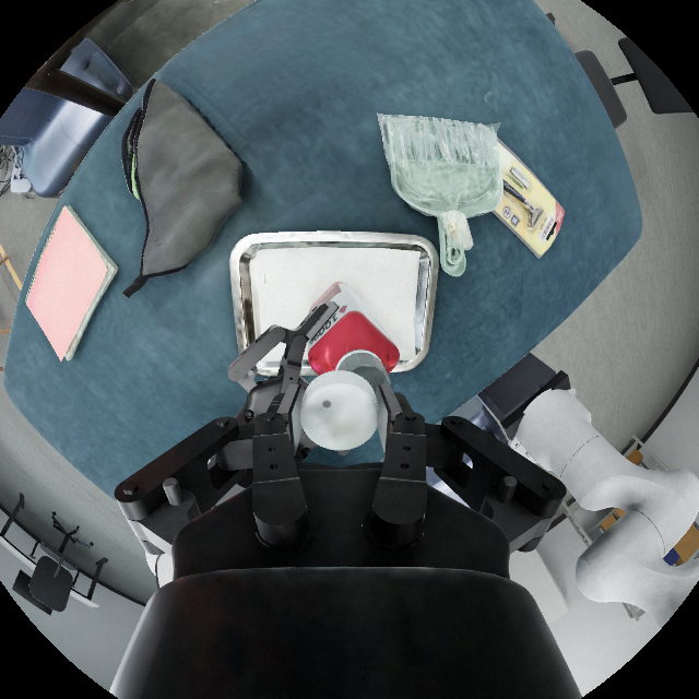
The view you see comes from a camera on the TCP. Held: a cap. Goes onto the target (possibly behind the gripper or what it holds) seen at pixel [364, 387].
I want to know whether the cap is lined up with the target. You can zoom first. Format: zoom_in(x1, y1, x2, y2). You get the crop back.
zoom_in(280, 310, 470, 500)
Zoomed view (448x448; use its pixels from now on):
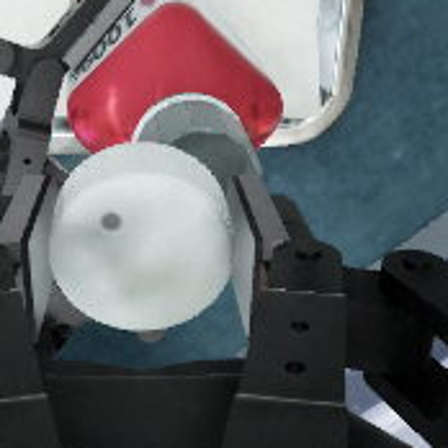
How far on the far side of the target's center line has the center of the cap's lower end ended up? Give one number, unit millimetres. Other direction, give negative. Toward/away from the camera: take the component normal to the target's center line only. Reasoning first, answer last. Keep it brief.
Leading end at (141, 220), target at (200, 182)
Gap along the axis ≈ 25.4 mm
Pushed straight on, it lands at (132, 165)
Its miss has a component of 31.7 px toward the camera
Scale that way ≈ 3.1 px/mm
Offset = 31.7 / 3.1 = 10.2 mm
Answer: -10.2
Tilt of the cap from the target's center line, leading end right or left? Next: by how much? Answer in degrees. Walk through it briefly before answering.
Leading end at (141, 220)
10 mm back along its center line: (141, 241)
If it were straight, that would be at (145, 245)
The difference has a component of 2.0 px left
At about 4.45 px/mm, that's 2.0 / 4.45 = 0.4 mm
Its rear end leans asin(0.4 / 10) = 2° that way, so its leading end points right
Answer: right, 2°
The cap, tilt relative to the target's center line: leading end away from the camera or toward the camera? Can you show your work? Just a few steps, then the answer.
Leading end at (141, 220)
10 mm back along its center line: (141, 241)
If it were straight, that would be at (145, 245)
The difference has a component of 4.6 px toward the camera
At about 3.52 px/mm, that's 4.6 / 3.52 = 1.3 mm
Its rear end leans asin(1.3 / 10) = 7° that way, so its leading end points away from the camera
Answer: away
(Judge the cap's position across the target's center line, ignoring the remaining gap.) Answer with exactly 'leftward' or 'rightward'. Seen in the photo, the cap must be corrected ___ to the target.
rightward
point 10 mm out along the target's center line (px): (206, 202)
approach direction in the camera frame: [-0.12, -0.42, 0.90]
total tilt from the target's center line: 8°
